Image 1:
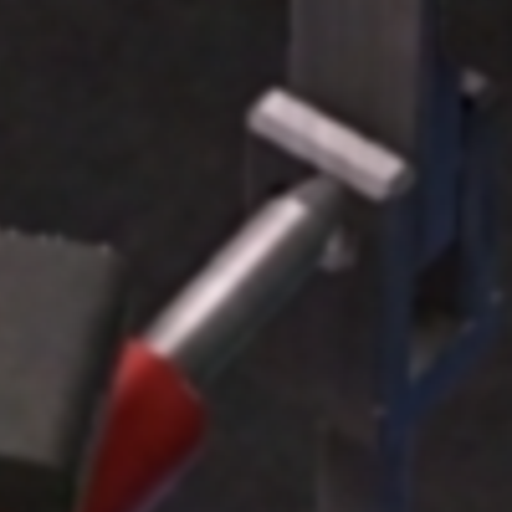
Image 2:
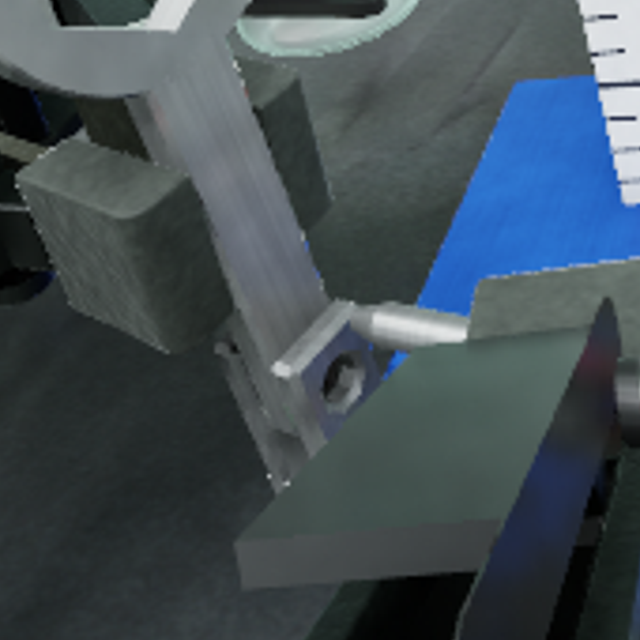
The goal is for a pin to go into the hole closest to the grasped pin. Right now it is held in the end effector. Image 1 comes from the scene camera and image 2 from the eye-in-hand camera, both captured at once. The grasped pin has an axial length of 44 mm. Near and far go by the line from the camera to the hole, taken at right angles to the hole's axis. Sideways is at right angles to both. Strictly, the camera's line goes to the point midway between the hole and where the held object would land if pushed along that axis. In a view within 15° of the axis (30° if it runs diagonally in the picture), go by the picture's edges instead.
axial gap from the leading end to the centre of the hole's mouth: 2.0 mm
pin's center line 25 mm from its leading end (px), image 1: [110, 425]
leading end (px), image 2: [355, 318]
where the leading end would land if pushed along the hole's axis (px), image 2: [342, 314]
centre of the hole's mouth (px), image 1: [313, 224]
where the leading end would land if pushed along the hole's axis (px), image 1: [353, 171]

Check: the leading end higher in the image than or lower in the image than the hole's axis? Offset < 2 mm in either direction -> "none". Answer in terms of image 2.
higher

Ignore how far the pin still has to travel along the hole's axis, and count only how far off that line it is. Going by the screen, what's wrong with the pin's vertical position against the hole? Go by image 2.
It's high
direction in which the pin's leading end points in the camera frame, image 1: [0.61, -0.61, 0.51]
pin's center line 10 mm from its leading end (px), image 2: [428, 333]

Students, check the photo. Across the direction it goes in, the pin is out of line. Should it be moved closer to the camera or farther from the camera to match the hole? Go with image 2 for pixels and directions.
Farther

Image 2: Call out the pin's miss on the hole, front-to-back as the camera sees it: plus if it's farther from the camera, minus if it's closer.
-4.1 mm
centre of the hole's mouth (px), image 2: [343, 380]
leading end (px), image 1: [334, 190]
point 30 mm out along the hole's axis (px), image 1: [25, 507]
